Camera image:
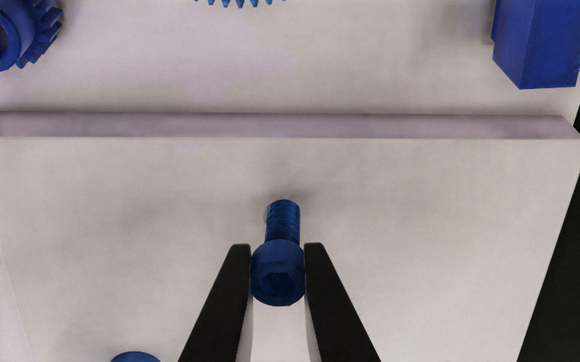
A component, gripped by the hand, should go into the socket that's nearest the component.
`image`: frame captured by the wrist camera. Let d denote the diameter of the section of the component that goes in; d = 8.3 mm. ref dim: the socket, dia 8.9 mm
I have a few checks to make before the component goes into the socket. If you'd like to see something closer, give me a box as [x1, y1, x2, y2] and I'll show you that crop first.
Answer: [210, 130, 360, 280]
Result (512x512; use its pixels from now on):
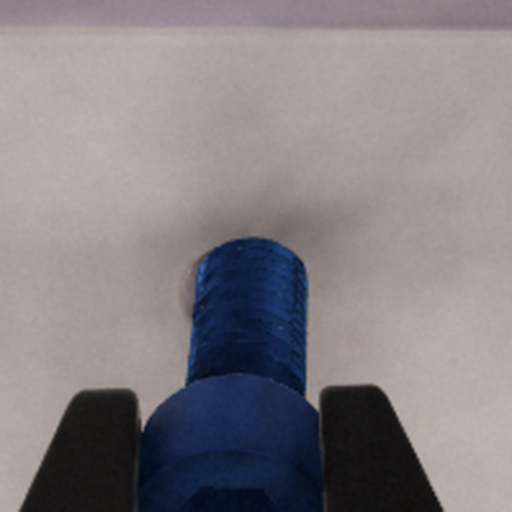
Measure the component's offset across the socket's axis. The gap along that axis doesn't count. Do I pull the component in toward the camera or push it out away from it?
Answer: Push it out away from the camera, 4 mm.
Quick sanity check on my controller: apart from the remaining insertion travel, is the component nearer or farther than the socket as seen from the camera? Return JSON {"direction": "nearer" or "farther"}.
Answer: {"direction": "nearer"}
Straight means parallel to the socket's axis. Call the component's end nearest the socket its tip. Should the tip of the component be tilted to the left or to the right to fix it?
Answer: The tip should be tilted to the left.
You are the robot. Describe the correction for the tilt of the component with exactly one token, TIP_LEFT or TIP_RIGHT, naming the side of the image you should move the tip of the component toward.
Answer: TIP_LEFT
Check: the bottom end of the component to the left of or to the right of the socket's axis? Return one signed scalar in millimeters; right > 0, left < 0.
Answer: 1
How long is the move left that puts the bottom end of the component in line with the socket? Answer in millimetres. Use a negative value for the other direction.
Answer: 1
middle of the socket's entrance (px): (243,293)
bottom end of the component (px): (252,280)
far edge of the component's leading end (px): (255,326)
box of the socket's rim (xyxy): [184, 244, 302, 340]
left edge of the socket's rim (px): (184,296)
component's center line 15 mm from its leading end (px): (242,404)
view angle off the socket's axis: 36°
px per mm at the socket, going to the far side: 10.6
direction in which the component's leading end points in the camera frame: [0.04, -0.51, 0.86]
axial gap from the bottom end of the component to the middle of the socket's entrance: 4 mm
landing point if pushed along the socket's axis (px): (250,246)
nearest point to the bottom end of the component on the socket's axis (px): (245,327)
